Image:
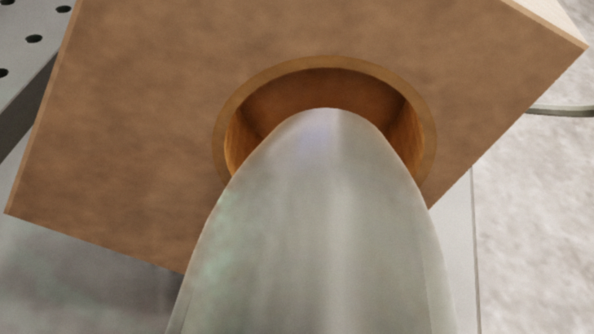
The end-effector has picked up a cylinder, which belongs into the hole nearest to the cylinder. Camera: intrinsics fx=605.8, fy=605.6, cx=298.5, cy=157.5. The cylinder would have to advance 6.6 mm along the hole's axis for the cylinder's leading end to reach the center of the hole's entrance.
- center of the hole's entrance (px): [323, 153]
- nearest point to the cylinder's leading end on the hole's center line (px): [324, 174]
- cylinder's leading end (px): [327, 160]
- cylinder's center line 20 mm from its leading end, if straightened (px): [330, 234]
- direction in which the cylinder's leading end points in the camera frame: [0.08, -0.55, 0.83]
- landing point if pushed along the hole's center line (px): [326, 139]
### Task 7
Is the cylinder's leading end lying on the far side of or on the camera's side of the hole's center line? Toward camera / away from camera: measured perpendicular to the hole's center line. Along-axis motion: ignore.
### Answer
camera's side
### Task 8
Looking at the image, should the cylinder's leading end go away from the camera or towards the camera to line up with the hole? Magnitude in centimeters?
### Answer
away, 0.4 cm
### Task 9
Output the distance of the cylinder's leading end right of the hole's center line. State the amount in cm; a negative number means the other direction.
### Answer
+0.1
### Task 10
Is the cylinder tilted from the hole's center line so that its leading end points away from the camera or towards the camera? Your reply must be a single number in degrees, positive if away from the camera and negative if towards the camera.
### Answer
+7
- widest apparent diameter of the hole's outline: 200 px
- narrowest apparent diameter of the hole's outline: 154 px
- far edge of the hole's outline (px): [326, 222]
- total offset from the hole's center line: 0.4 cm
